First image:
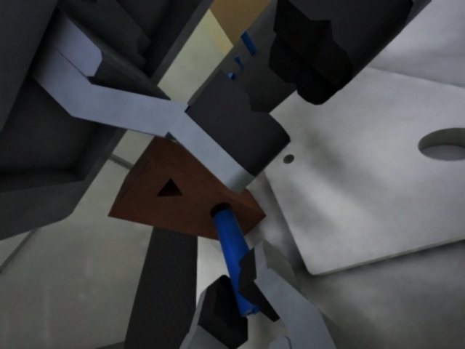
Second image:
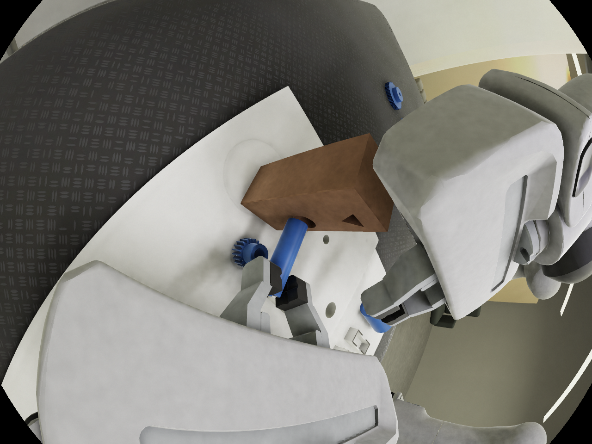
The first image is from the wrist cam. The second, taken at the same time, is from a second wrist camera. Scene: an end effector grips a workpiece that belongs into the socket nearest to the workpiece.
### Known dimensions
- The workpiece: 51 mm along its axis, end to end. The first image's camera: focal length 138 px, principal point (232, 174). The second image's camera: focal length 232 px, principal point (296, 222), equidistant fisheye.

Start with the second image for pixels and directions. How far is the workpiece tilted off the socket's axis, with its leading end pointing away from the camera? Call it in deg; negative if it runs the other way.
1
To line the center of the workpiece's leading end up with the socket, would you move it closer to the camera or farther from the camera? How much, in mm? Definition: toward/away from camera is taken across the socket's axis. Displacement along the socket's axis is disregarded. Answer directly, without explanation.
1.2 mm closer
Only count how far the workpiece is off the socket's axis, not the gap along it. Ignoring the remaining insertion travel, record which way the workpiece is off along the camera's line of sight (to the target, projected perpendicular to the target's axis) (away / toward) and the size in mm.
Away, 1.2 mm
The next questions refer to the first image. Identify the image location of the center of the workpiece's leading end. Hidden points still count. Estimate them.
(223, 216)
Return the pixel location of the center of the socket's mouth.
(221, 211)
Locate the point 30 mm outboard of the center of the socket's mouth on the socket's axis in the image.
(237, 253)
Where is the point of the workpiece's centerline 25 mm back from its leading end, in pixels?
(236, 250)
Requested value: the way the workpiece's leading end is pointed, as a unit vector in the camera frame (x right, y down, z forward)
[-0.33, -0.53, 0.78]
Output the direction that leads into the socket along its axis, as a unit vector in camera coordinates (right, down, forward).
[-0.34, -0.53, 0.77]
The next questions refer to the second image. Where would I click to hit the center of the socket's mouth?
(304, 222)
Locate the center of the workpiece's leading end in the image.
(297, 222)
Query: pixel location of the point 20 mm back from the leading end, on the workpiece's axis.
(286, 249)
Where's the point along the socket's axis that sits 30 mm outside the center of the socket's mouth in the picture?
(287, 263)
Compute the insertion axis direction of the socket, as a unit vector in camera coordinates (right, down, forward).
[0.36, -0.86, 0.36]
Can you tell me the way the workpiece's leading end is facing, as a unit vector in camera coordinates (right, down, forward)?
[0.36, -0.86, 0.37]
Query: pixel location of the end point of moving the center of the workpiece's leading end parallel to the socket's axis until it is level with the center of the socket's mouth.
(298, 220)
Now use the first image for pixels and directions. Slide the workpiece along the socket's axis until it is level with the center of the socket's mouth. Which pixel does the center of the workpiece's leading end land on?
(222, 214)
